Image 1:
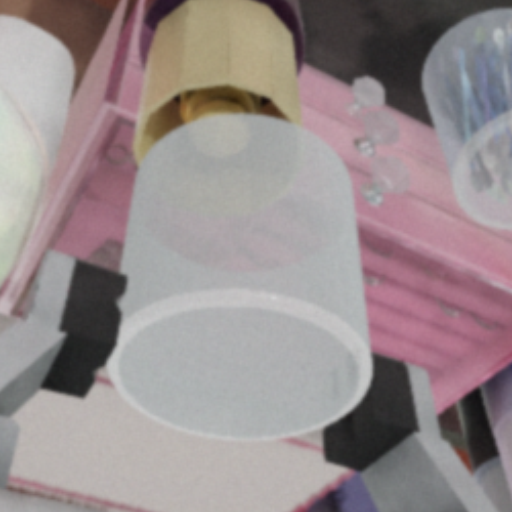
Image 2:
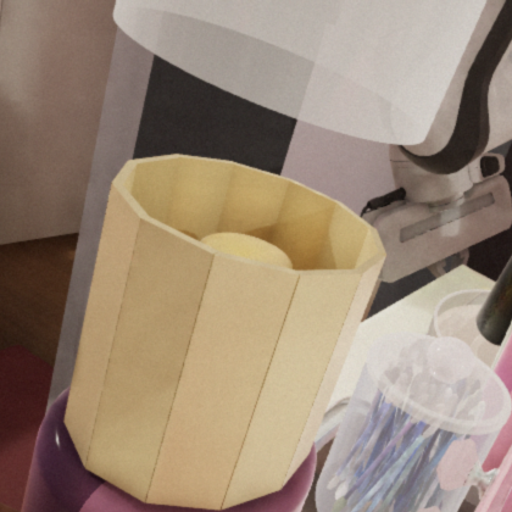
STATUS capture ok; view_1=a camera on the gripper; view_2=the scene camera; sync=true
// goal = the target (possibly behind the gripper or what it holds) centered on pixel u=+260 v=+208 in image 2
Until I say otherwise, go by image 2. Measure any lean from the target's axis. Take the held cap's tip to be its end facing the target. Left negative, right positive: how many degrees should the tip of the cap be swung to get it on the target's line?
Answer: 3°

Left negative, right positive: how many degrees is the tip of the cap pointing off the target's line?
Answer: -3°

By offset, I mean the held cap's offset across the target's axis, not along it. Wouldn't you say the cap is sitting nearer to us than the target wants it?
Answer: No

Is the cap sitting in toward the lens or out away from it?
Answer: out

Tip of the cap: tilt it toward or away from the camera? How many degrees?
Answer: Toward, 2°

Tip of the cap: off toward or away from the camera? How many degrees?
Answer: Away, 2°
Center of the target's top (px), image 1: [220, 154]
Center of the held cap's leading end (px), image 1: [242, 200]
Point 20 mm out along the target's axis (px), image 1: [218, 209]
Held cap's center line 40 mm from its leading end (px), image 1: [236, 350]
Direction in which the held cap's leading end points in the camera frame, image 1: [0.05, -0.72, 0.69]
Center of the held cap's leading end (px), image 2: [283, 75]
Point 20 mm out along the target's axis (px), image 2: [296, 88]
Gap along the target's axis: 20.3 mm
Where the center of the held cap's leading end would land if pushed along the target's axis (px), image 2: [249, 192]
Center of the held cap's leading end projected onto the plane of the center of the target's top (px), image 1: [242, 145]
